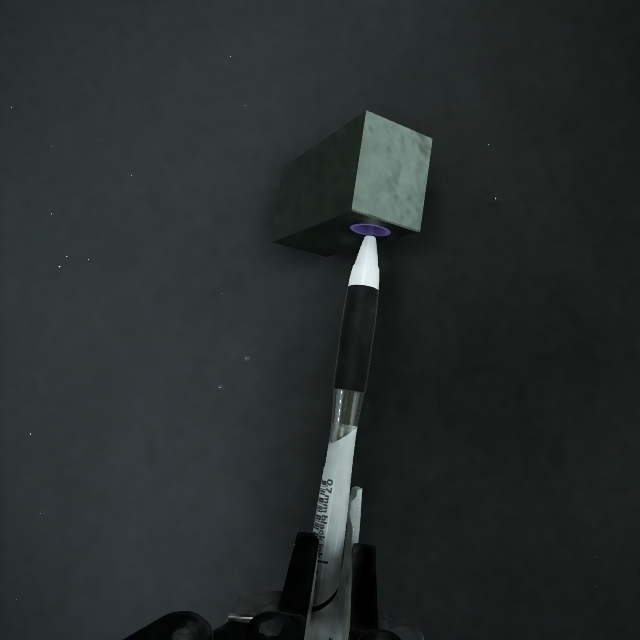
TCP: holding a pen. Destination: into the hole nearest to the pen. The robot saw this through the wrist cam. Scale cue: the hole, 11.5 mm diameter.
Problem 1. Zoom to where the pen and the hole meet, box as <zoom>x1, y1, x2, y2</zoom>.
<zoom>270, 180, 440, 350</zoom>
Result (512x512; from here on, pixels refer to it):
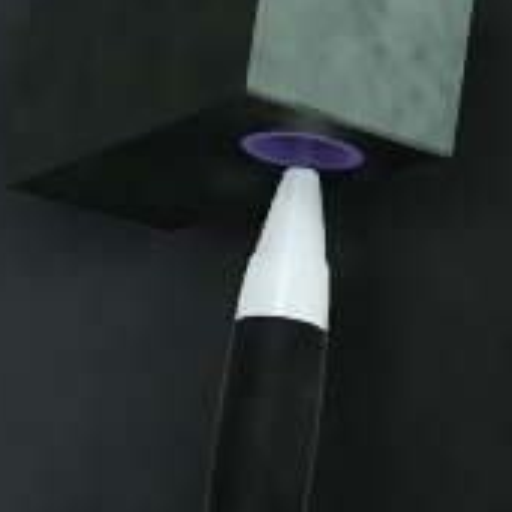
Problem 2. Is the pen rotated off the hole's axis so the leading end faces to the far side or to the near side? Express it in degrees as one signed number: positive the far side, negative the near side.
5
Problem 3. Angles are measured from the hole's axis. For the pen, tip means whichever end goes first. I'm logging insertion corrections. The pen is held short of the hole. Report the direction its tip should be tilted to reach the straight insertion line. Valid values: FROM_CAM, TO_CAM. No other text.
TO_CAM
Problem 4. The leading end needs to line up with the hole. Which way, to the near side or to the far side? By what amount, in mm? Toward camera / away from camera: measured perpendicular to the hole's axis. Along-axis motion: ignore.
far side, 2.2 mm
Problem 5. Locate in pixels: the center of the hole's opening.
(302,151)
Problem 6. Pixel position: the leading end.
(302,173)
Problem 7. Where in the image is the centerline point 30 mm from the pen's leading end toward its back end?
(266,427)
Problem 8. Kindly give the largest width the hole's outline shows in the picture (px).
100 px
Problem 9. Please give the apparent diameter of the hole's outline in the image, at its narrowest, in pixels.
28 px
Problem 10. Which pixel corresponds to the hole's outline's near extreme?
(304,137)
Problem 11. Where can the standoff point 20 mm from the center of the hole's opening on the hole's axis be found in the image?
(277,319)
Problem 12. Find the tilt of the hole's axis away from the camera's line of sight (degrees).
74 degrees
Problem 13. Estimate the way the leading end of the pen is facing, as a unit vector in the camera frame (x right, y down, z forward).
[0.15, -0.97, 0.19]
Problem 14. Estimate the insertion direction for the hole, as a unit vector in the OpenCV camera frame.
[0.15, -0.98, 0.10]
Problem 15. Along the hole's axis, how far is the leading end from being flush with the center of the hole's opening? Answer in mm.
3.2 mm
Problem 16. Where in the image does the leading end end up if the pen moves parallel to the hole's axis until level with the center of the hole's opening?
(305,146)
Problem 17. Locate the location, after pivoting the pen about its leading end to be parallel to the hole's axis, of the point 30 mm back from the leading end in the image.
(264,431)
